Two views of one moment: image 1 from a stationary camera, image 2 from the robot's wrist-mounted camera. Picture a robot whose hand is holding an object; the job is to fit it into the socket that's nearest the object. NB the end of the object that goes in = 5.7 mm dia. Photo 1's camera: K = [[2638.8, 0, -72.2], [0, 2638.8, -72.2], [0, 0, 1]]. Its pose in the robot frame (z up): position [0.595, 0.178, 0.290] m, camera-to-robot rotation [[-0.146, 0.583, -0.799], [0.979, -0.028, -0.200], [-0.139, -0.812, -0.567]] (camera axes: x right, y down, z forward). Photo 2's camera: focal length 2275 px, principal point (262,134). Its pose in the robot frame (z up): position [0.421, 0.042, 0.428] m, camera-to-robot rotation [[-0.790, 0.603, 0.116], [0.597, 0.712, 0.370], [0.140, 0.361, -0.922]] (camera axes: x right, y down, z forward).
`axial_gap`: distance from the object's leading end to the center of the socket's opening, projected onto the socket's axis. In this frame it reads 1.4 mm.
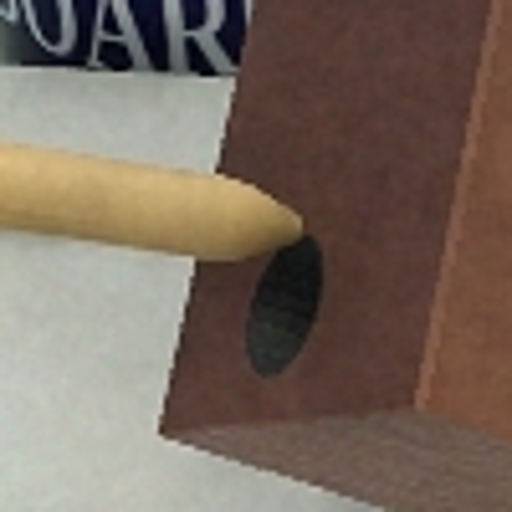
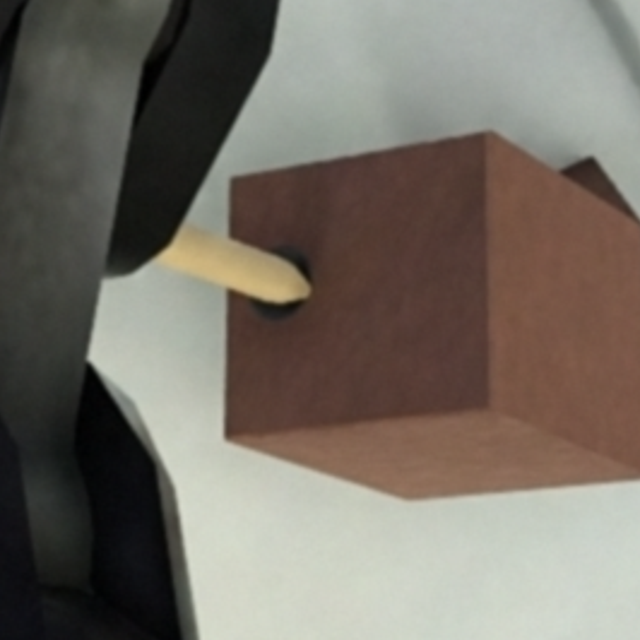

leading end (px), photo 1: (295,229)
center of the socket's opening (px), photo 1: (284,304)
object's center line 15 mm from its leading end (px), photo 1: (89,197)
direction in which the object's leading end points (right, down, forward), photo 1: [0.94, 0.17, 0.30]
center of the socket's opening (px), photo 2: (279,282)
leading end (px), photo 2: (304,290)
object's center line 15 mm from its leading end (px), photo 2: (224,261)
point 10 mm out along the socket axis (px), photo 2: (237,264)
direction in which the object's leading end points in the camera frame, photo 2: [0.67, 0.28, 0.69]
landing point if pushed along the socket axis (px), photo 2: (310,293)
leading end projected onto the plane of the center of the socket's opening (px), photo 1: (312,235)
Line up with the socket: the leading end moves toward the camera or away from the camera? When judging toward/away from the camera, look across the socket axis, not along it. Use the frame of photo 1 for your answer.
away
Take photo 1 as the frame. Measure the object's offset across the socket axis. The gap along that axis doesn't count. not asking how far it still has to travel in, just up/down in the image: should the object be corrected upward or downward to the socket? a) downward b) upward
a
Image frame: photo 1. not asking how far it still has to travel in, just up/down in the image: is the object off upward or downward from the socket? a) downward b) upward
b
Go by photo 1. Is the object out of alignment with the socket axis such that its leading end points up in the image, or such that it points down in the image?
up
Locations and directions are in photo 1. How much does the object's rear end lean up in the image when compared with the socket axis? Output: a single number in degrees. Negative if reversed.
-10
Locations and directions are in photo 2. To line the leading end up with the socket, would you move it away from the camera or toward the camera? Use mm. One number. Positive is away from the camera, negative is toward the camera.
5.0
